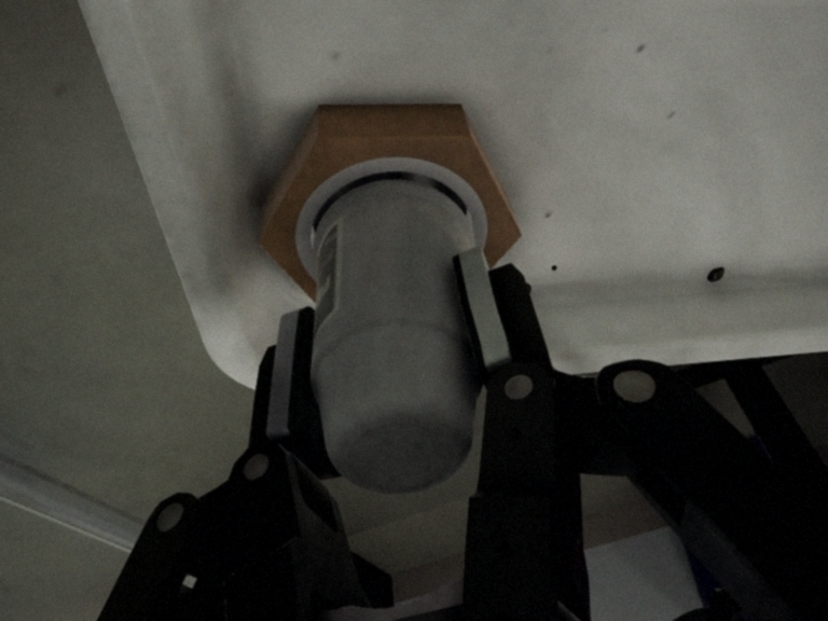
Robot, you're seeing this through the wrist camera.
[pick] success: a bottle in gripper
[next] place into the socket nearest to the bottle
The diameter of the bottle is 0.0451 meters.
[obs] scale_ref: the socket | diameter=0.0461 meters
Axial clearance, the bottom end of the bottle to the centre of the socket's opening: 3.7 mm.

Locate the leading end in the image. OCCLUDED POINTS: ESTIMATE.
(394, 251)
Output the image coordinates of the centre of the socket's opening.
(392, 240)
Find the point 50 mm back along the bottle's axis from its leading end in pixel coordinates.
(397, 375)
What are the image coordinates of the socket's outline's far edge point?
(399, 297)
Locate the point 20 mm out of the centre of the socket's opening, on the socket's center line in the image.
(398, 289)
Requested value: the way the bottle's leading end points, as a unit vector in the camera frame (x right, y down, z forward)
[-0.04, -0.61, 0.79]
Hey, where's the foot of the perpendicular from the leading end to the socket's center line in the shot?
(393, 248)
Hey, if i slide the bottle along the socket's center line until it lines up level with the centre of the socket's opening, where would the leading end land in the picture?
(393, 243)
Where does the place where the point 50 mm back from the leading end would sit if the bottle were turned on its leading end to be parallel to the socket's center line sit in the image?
(411, 396)
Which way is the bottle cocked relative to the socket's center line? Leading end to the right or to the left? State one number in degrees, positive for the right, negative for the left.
3
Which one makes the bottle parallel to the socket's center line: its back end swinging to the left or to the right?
right
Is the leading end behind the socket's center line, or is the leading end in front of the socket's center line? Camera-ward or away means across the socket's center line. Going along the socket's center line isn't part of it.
behind
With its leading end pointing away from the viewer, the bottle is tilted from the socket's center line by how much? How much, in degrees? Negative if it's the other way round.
9
